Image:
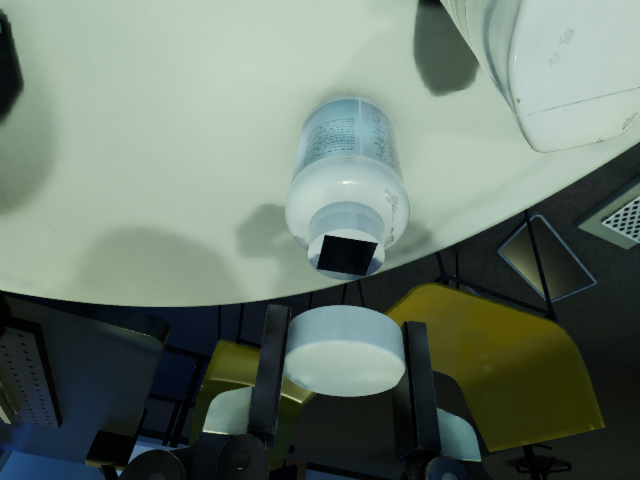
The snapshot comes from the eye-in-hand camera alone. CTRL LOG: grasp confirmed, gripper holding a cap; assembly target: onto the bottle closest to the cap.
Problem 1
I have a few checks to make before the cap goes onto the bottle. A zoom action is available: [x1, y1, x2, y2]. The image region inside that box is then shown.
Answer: [220, 170, 460, 410]
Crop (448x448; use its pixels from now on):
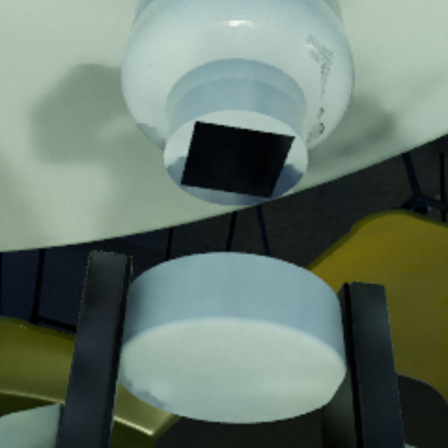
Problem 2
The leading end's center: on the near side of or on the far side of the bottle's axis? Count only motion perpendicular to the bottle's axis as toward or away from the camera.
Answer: Far side
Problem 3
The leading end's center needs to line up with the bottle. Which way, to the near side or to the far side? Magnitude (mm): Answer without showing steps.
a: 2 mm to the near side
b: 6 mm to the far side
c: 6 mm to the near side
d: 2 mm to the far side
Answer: a
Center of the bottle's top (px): (235, 161)
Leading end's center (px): (230, 314)
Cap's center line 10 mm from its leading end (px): (229, 366)
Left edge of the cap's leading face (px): (123, 310)
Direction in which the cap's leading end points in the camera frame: [0.06, -0.71, 0.70]
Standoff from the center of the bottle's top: 35 mm
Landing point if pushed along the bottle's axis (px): (233, 168)
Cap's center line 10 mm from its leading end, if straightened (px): (229, 366)
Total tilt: 0°
